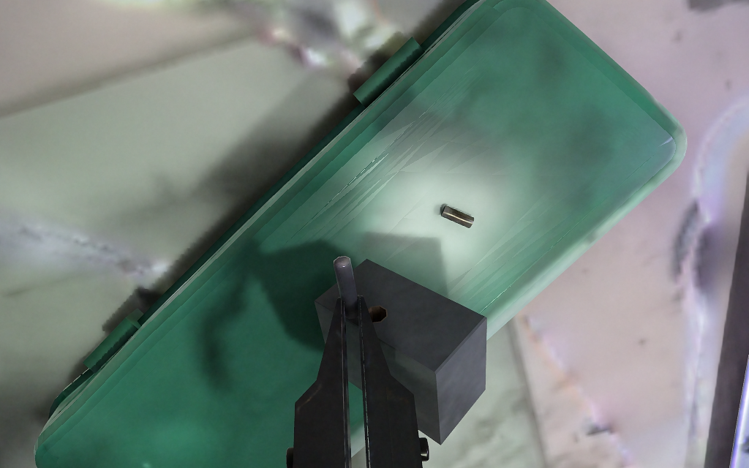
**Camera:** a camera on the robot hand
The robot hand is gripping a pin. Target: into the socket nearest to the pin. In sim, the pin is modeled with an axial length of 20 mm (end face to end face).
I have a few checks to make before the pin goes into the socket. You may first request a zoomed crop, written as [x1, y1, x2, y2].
[290, 220, 420, 350]
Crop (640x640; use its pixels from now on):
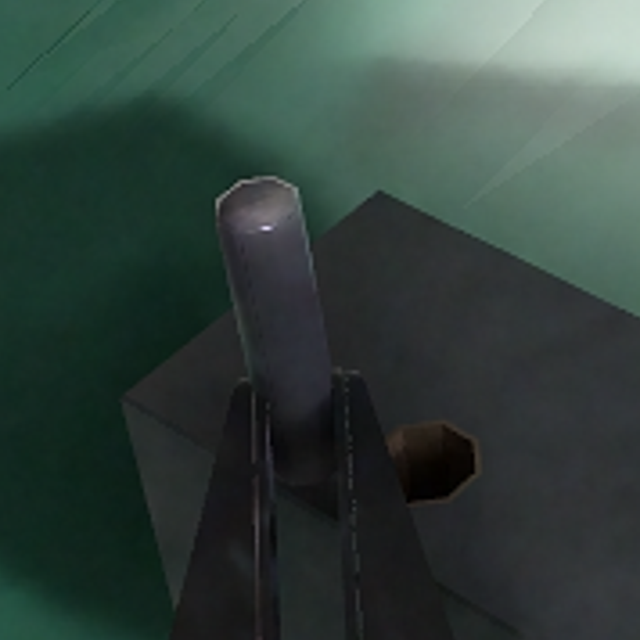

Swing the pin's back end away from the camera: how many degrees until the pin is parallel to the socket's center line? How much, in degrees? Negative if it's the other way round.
0

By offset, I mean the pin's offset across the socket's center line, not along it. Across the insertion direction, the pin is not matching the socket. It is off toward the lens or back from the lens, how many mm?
Toward the lens, 2.1 mm.

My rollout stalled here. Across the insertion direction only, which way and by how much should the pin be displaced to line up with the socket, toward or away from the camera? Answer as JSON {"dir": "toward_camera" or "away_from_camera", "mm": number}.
{"dir": "away_from_camera", "mm": 2.1}

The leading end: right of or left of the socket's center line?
Left

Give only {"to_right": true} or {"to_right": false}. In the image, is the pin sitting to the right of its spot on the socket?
{"to_right": false}
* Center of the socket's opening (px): (423, 463)
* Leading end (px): (308, 458)
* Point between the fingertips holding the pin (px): (299, 359)
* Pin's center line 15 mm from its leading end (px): (269, 269)
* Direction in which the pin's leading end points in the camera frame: [0.12, 0.79, 0.60]
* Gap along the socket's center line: 4.2 mm
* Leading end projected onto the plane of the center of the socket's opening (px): (318, 508)
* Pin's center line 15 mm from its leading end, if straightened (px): (270, 268)
